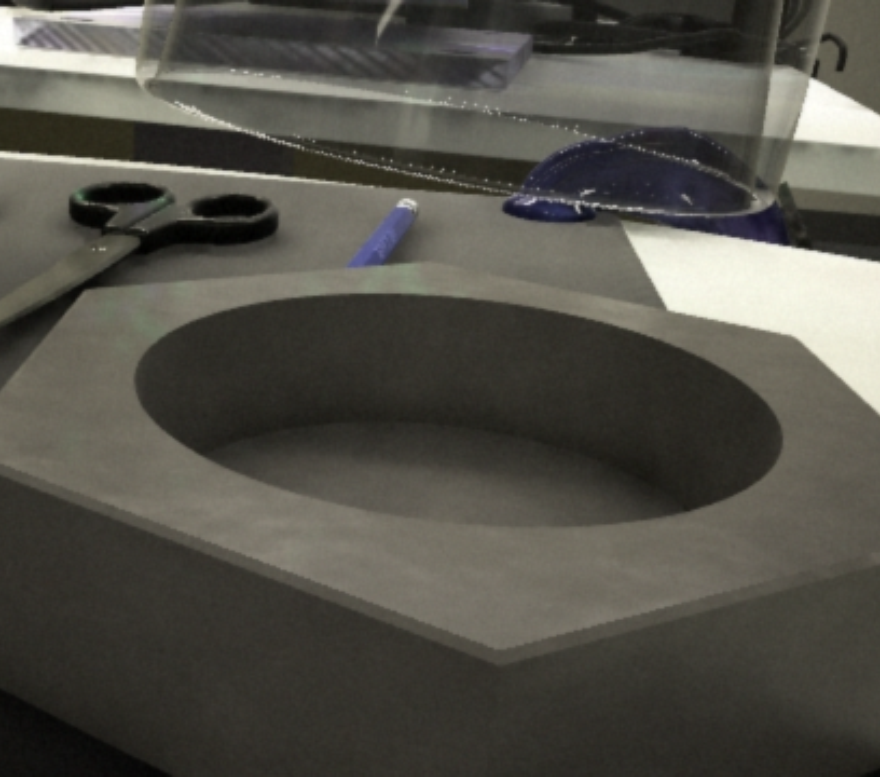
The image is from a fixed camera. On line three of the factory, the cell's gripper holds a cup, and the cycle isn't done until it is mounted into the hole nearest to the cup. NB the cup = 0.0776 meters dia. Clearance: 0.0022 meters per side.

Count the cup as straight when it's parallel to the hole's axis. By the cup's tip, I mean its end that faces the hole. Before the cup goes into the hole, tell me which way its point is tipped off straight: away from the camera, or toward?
Toward

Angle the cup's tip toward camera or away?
away

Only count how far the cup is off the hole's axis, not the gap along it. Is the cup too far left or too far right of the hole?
left

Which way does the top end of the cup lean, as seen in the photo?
Right

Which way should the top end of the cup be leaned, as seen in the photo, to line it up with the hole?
Left

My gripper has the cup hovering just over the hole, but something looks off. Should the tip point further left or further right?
Further right.

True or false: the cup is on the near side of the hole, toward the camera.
False

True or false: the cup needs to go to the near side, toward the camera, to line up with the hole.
True
